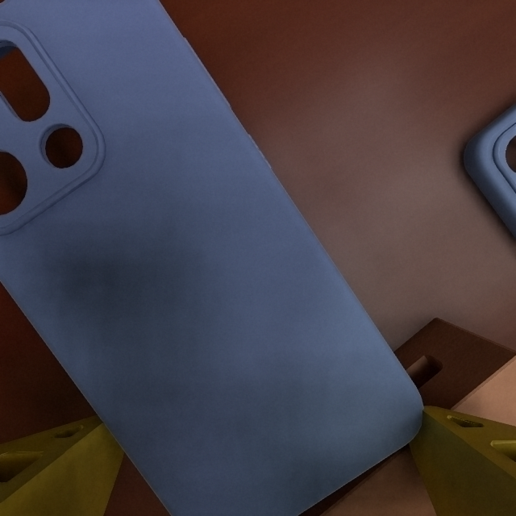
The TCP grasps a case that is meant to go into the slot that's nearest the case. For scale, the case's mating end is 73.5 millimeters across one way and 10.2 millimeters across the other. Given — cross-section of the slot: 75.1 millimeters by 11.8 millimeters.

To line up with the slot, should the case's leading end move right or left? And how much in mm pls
right, 20.6 mm
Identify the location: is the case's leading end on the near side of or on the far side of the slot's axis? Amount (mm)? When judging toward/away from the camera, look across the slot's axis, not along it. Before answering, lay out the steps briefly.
Leading end at [322, 487], slot at [356, 424]
Gap along the axis ≈ 10.7 mm
Pushed straight in, it lands at [346, 514]
Its miss has a component of 51.0 px to the near side
Scale that way ≈ 2.37 px/mm
Offset = 51.0 / 2.37 = 21.5 mm
=> near side, 21.5 mm
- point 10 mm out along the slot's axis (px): [339, 404]
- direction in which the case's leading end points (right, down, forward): [0.56, 0.83, 0.05]
